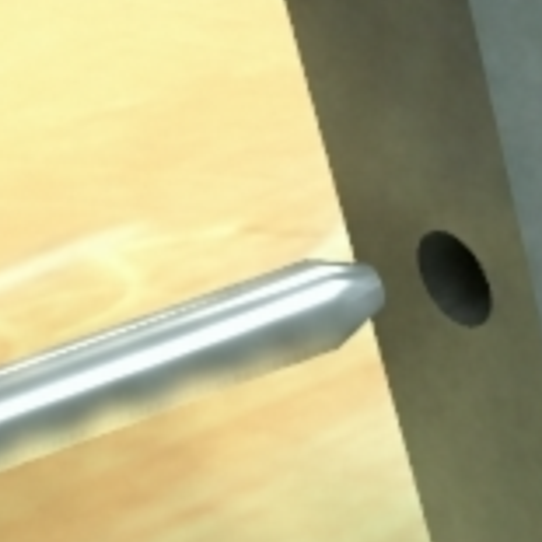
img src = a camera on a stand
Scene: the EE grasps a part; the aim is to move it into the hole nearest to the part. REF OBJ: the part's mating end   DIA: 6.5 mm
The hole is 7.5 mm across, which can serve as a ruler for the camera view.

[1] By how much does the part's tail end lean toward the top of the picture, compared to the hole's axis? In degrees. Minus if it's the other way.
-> 10

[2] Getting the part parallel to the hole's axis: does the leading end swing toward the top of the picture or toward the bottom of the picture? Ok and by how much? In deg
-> up, 10°

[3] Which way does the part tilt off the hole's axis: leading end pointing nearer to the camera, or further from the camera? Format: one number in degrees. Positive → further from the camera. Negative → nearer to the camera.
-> -16

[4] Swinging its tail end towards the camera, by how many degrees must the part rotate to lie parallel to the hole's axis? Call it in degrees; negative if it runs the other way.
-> 16

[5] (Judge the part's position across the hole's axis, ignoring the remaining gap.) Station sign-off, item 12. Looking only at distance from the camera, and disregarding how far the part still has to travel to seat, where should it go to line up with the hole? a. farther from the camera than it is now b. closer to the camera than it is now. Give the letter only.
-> a

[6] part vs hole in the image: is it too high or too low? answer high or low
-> high

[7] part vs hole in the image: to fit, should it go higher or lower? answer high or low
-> low

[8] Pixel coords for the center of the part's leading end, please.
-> (375, 285)

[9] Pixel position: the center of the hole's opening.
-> (454, 279)

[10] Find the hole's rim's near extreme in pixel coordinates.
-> (480, 264)

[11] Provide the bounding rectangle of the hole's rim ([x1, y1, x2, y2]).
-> [417, 230, 491, 327]

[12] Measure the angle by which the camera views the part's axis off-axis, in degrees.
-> 75°

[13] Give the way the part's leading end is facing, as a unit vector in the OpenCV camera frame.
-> [0.90, -0.35, 0.28]

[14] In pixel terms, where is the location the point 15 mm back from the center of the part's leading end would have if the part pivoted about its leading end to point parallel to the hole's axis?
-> (202, 384)

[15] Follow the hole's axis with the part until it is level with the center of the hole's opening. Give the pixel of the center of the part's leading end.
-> (450, 242)
